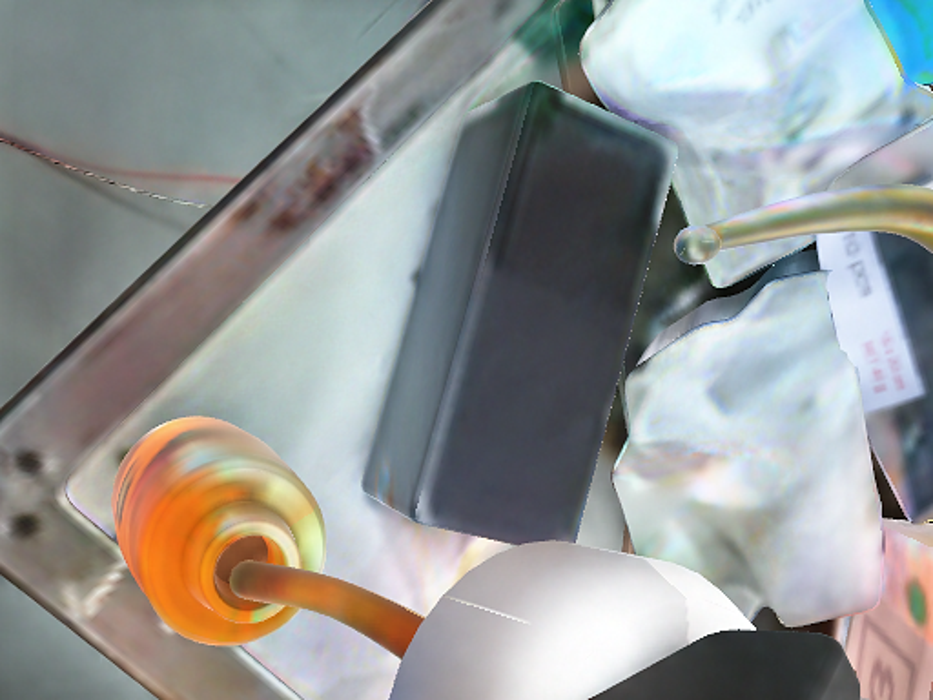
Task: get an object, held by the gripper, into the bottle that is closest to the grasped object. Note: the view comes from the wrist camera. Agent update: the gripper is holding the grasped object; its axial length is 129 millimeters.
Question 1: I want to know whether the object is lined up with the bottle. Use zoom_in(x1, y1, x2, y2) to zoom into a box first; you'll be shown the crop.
zoom_in(120, 480, 330, 690)
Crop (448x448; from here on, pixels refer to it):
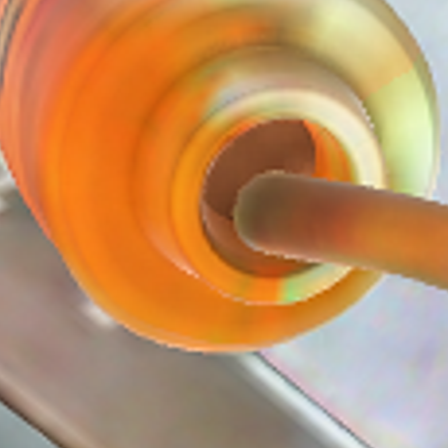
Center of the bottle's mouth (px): (281, 196)
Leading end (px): (269, 210)
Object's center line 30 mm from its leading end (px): (411, 269)
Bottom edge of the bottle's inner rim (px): (281, 274)
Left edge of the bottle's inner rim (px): (200, 204)
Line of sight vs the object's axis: 22°
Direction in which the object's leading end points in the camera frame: [-0.54, 0.06, 0.84]
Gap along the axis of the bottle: 18 mm
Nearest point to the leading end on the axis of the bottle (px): (317, 244)
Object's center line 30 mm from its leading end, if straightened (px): (340, 309)
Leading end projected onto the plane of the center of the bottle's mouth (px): (237, 165)

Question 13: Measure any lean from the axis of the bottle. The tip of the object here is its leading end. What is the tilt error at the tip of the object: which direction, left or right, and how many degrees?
Left, 10°

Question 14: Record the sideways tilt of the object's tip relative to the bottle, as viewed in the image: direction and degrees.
Left, 10°

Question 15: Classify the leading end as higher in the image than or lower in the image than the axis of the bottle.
Higher

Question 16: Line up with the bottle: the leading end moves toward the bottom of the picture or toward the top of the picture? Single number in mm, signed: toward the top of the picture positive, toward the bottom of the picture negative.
-3
